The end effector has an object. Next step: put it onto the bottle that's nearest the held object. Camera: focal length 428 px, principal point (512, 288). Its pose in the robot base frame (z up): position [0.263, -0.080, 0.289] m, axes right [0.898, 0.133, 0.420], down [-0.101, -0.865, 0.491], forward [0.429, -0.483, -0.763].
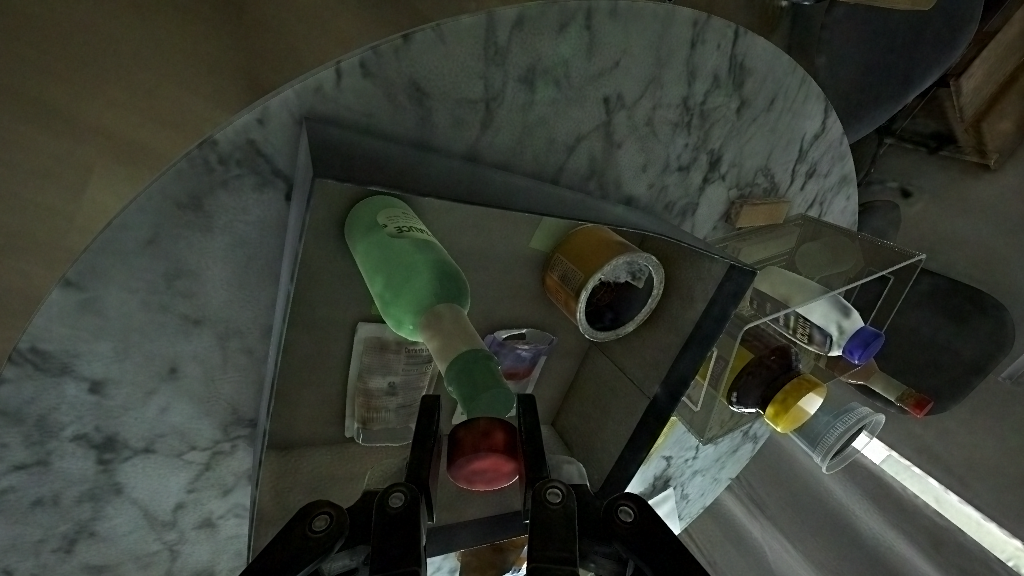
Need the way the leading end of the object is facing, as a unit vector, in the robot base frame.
[0.34, 0.11, -0.93]

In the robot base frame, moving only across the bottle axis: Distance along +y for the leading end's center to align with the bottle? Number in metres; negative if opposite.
0.0013

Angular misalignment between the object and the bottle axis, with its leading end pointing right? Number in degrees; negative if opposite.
20.9

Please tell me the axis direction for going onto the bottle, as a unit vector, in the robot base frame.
[0.00, 0.00, -1.00]

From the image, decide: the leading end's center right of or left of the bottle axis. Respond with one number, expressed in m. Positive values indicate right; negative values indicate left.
-0.0076

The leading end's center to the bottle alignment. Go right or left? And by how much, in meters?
0.0076 m right

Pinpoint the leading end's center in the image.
(484, 438)

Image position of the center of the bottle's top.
(491, 408)

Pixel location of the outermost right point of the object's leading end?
(518, 430)

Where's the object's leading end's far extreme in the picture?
(494, 457)

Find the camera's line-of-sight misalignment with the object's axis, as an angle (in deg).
55.5

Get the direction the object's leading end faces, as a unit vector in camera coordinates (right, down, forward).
[-0.07, -0.59, 0.80]

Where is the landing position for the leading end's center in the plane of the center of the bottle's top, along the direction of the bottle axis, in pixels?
(472, 415)

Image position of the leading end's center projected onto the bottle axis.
(503, 430)
